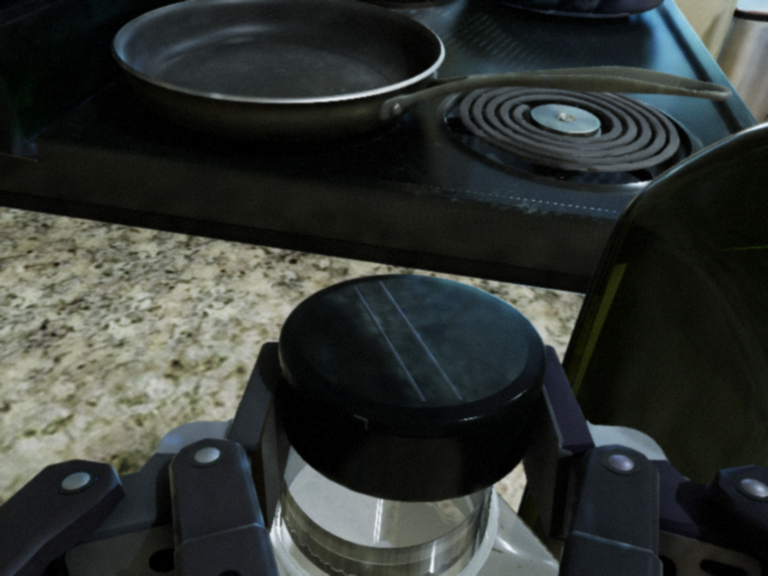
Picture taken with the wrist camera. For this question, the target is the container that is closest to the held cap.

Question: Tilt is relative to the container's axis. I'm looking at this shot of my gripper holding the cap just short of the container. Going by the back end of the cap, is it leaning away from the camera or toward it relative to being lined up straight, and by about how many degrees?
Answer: Away from the camera, 9.1°

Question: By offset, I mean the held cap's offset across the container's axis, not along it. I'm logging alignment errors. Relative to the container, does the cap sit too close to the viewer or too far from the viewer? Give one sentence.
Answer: It sits too far from the viewer.

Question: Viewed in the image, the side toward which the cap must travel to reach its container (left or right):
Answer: Left

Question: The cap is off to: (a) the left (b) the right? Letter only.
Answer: b
